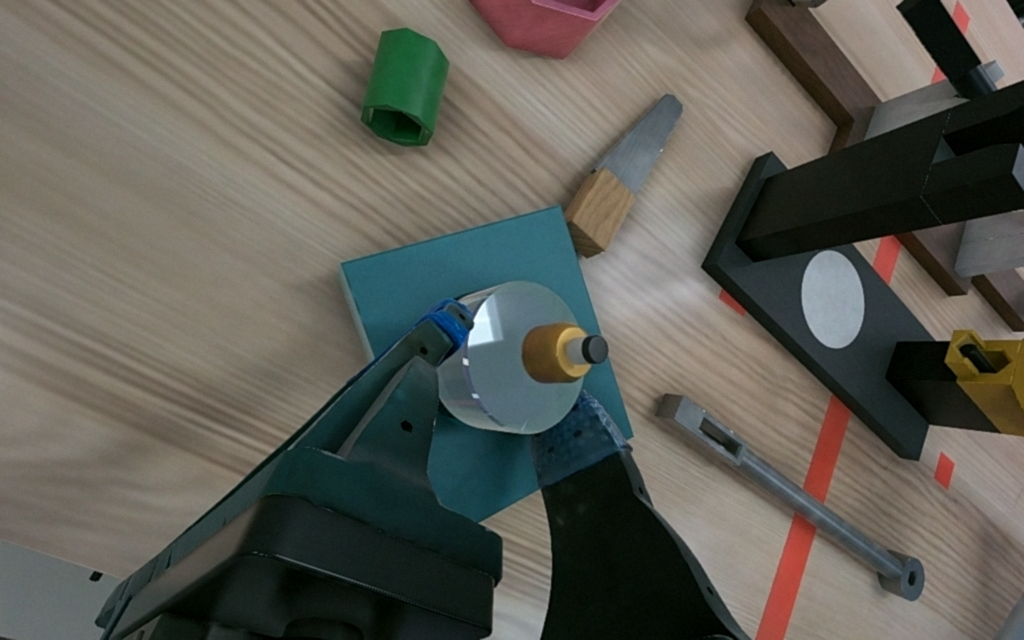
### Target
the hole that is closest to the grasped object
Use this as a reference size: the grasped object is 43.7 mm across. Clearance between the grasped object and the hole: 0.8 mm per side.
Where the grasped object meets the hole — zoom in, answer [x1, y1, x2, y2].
[280, 240, 590, 550]
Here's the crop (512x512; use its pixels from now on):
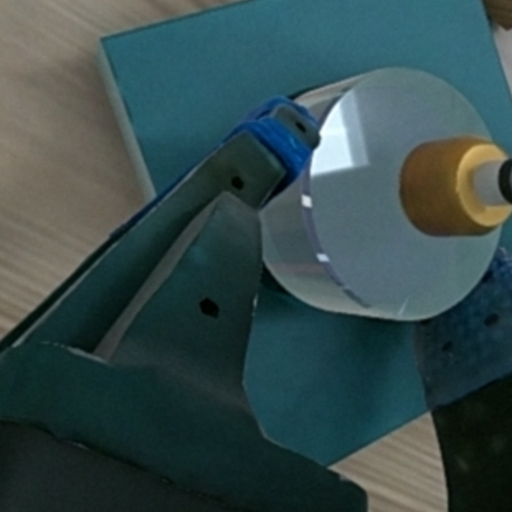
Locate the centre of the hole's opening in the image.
(337, 196)
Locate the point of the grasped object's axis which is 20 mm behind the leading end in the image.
(409, 191)
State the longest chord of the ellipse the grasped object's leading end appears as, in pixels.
224
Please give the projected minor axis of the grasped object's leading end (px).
187
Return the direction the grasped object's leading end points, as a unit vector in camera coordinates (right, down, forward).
[-0.58, 0.12, 0.80]
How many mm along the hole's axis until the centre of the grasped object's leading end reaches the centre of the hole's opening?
5.4 mm
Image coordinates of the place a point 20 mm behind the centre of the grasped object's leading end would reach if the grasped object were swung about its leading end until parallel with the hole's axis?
(387, 199)
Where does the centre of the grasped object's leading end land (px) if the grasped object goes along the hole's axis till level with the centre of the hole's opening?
(337, 196)
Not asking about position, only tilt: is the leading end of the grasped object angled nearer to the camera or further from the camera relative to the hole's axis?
Nearer
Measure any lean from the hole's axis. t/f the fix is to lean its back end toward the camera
true
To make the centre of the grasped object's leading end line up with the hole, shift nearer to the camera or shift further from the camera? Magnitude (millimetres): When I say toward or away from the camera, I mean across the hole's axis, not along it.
0.1 mm nearer
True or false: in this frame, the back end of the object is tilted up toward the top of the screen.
True
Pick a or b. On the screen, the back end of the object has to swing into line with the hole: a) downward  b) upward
a
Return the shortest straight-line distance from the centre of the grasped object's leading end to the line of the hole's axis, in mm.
0.1
